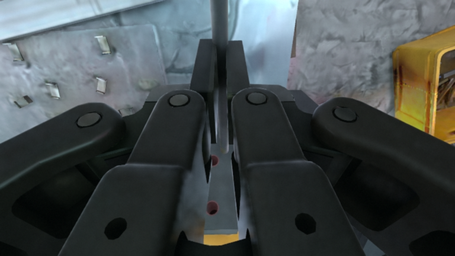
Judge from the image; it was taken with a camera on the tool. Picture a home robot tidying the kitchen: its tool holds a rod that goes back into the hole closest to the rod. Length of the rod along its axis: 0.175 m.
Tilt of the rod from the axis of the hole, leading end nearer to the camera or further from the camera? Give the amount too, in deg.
nearer, 1°
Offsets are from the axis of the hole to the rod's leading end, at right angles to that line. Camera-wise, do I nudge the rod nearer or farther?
nearer
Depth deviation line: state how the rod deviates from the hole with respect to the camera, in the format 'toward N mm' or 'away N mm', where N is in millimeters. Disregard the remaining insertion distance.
away 2 mm
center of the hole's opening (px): (213, 160)
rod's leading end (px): (224, 150)
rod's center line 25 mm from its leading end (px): (223, 132)
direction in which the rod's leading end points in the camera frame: [0.01, 0.56, 0.83]
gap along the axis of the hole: 11 mm
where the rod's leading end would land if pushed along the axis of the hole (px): (224, 156)
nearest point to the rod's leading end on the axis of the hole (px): (211, 154)
